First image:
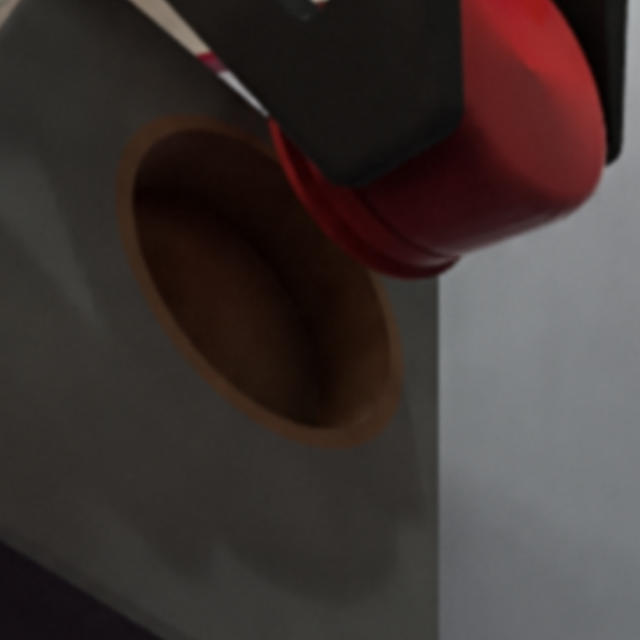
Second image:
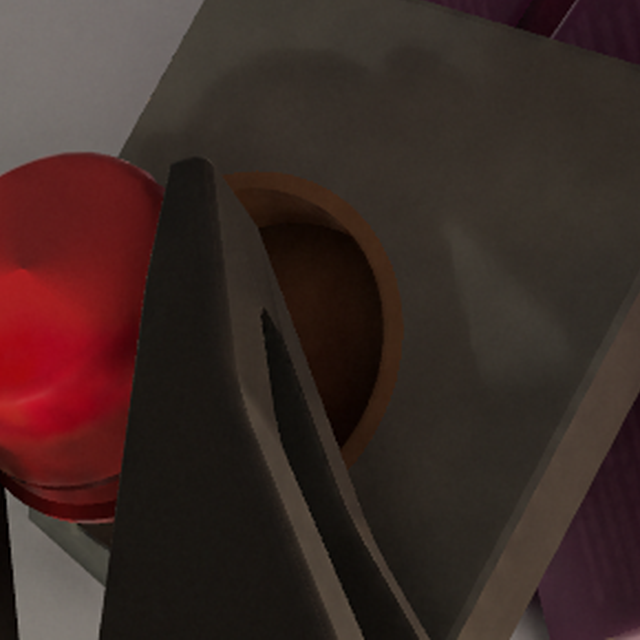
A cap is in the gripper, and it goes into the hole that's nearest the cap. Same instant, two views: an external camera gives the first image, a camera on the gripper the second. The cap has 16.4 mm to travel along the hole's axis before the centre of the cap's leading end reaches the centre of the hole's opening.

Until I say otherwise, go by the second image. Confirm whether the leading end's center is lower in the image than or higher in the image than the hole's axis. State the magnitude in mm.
8 mm lower

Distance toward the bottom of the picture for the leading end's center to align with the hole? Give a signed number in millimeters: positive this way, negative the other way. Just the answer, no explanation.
-8

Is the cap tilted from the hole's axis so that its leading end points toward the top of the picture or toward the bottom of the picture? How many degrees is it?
14.3 degrees down

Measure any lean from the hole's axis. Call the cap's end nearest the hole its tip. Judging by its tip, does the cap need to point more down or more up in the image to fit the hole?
up
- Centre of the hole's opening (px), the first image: (270, 270)
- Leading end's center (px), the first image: (371, 140)
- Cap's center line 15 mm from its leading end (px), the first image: (480, 86)
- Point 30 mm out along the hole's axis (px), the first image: (475, 115)
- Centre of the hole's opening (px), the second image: (225, 345)
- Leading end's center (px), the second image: (124, 378)
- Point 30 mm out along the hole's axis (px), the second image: (82, 265)
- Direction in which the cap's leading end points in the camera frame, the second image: [0.42, 0.55, 0.72]
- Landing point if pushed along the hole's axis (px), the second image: (199, 412)
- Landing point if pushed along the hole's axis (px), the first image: (271, 219)

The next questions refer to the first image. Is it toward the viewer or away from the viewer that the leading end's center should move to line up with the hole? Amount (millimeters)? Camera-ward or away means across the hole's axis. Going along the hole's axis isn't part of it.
7 mm toward
